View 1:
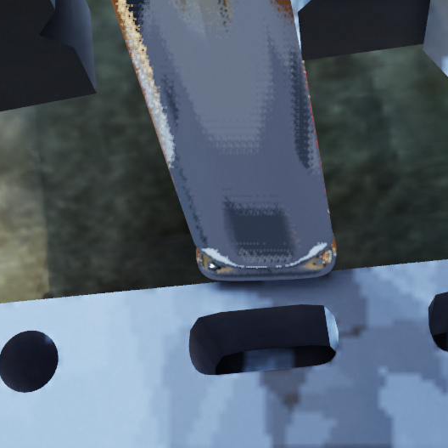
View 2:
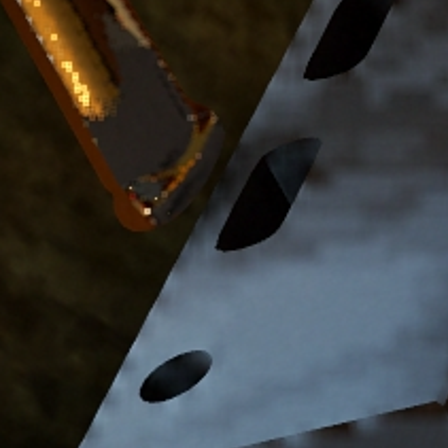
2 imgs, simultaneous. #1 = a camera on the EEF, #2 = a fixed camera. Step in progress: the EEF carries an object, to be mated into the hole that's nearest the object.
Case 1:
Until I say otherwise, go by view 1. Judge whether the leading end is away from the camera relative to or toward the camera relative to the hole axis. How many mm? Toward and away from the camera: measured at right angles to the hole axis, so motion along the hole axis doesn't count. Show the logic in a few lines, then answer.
View 1: leading end at (268, 258), hole at (263, 338)
View 2: leading end at (183, 194), hole at (268, 193)
Let g be the gap along the axis, d the offset away from view 1's camera, and s the offset to the right in view 1
s ≈ 4.8 mm
In view 1 it looks 10.6 mm out along the axis: 0.23 g + 0.97 d - 0.06 s = 10.6
In view 2 it looks 5.0 mm out along the axis: 0.91 g + 0.13 d + 0.4 s = 5.0
Solving: g = 1.8 mm, d = 10.8 mm
Answer: 10.8 mm away

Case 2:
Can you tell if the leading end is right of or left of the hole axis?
right

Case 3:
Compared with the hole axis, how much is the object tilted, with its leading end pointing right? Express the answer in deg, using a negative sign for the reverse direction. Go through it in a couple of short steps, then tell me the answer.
Leading end at (268, 258)
50 mm back along its center line: (233, 121)
If it were straight, that would be at (227, 122)
The difference has a component of 6.5 px right
At about 9.29 px/mm, that's 6.5 / 9.29 = 0.7 mm
Its back end leans asin(0.7 / 50) = 1° that way, so its leading end points left
Answer: -1

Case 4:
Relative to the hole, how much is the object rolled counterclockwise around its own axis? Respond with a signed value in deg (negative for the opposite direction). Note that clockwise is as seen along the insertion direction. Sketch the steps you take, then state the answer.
Across its leading end, its midline runs from (208, 260) to (329, 256)
Matched to the hole, that would run from (208, 264) to (329, 252)
So it's rolled about 3° clockwise
Answer: -3
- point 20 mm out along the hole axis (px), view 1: (248, 305)
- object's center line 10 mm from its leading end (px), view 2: (145, 126)
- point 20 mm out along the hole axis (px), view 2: (190, 57)
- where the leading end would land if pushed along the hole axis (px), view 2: (190, 206)
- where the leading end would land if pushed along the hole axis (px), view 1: (269, 261)
